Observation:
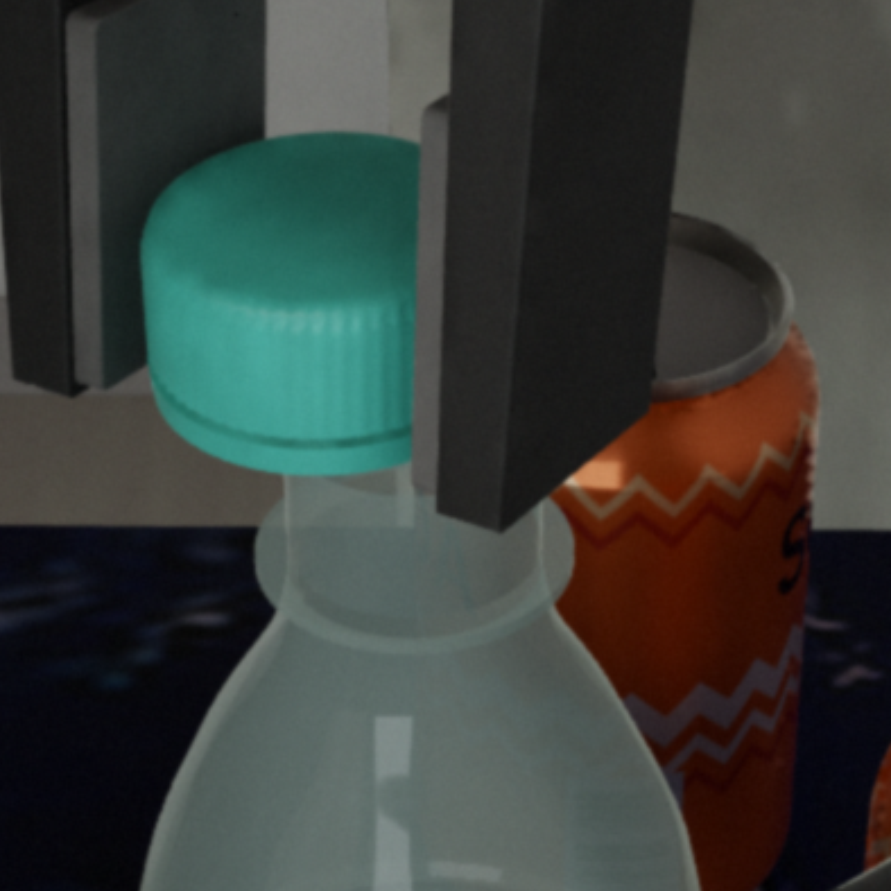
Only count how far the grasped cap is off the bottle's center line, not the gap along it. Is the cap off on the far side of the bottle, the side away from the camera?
No

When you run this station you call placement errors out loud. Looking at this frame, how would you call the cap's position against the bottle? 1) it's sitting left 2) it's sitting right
1

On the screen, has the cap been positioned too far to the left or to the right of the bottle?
It has been positioned too far to the left.

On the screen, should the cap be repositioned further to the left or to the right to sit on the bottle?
It should be repositioned further to the right.

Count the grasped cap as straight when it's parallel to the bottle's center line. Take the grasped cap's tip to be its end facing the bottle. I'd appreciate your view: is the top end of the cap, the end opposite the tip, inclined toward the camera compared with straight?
Yes

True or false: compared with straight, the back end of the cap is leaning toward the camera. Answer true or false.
true

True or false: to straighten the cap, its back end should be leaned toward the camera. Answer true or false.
false

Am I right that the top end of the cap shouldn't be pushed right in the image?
No
